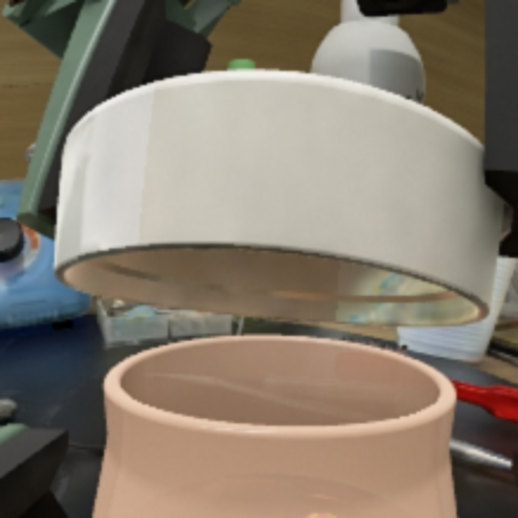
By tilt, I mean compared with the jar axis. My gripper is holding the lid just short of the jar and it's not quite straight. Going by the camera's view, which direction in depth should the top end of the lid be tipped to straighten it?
Toward the camera
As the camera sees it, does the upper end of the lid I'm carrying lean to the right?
Yes
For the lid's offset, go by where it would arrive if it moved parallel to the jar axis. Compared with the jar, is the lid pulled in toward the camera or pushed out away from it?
Pulled in
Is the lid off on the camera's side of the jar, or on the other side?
the camera's side
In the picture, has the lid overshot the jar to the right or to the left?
It has overshot to the left.
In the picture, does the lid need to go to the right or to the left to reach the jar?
It needs to go to the right.
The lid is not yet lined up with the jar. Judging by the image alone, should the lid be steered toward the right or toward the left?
Toward the right
